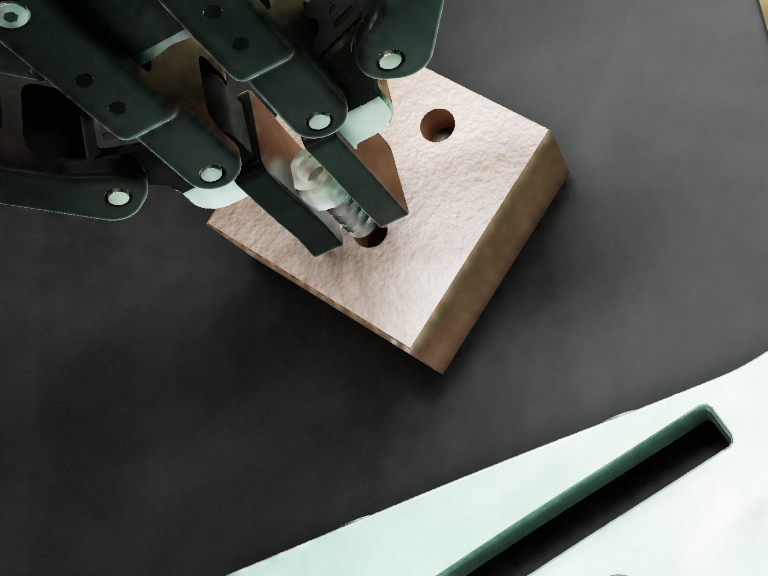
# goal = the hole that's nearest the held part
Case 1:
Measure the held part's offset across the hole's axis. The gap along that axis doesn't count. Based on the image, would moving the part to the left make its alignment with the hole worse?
No
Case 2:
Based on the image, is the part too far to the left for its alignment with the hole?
No
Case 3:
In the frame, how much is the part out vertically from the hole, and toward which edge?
2 mm, toward the bottom edge
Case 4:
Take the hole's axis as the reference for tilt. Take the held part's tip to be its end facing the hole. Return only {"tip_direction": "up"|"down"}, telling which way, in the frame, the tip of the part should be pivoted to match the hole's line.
{"tip_direction": "up"}
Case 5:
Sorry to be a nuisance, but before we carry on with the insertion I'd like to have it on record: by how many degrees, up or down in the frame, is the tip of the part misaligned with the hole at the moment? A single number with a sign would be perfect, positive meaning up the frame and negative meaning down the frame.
-11°
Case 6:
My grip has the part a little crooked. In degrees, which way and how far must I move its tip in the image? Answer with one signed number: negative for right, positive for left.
8°
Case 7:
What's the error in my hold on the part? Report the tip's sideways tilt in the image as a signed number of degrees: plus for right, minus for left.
8°
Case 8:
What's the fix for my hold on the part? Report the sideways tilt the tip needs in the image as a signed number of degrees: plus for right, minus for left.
-8°
